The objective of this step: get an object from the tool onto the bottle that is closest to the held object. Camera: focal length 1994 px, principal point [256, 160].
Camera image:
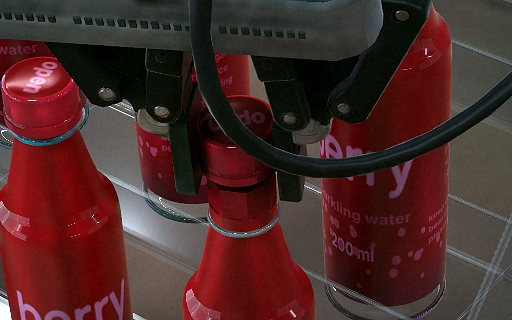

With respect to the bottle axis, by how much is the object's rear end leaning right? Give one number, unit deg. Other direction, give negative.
-2.2
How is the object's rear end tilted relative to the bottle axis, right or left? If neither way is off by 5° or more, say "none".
none
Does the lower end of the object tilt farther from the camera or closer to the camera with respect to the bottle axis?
farther
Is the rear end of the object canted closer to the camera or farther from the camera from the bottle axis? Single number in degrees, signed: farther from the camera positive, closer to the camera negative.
-4.0
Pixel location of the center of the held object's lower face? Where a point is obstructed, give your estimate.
[240, 157]
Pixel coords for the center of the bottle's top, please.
[241, 171]
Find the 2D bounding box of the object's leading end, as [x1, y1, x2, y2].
[198, 128, 282, 186]
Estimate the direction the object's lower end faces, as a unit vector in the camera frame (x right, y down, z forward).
[0.08, 0.72, 0.69]
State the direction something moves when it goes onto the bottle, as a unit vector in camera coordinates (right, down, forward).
[0.04, 0.77, 0.64]
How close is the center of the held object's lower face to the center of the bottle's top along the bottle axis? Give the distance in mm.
6 mm
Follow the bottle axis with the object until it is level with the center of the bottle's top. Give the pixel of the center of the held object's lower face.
[241, 170]
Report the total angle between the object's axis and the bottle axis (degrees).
4.6°
